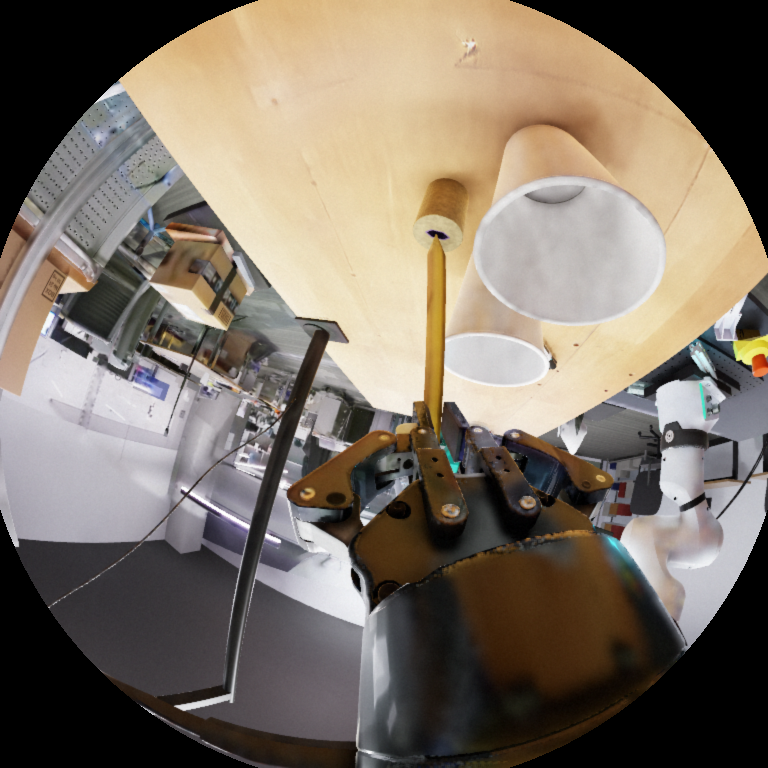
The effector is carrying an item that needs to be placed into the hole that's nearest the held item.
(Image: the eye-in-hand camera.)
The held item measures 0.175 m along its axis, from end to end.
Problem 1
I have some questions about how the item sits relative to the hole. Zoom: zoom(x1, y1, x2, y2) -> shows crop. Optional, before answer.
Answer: zoom(380, 200, 480, 300)
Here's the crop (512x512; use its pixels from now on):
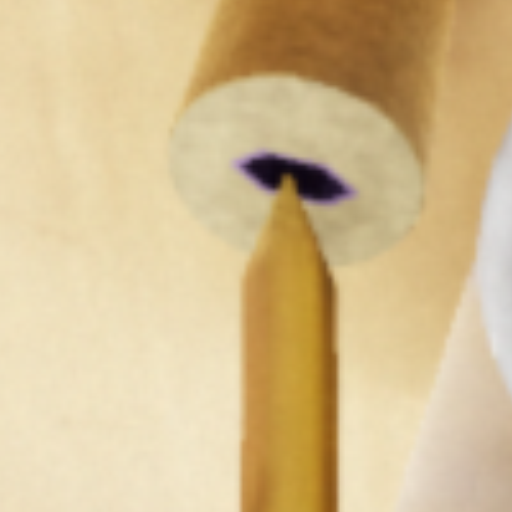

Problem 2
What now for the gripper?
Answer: Swing the item's tail end 13.3° left and 22.3° closer to the camera, pivoting on its leading end. Move the item 2.9 mm farther from the camera. Then push it straight in.
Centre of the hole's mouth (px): (294, 178)
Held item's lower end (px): (287, 176)
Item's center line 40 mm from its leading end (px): (289, 463)
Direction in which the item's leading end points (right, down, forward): [0.03, -1.00, -0.09]
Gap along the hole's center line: 3.5 mm
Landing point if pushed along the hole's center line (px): (292, 160)
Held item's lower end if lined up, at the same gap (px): (290, 194)
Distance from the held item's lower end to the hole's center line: 3.1 mm
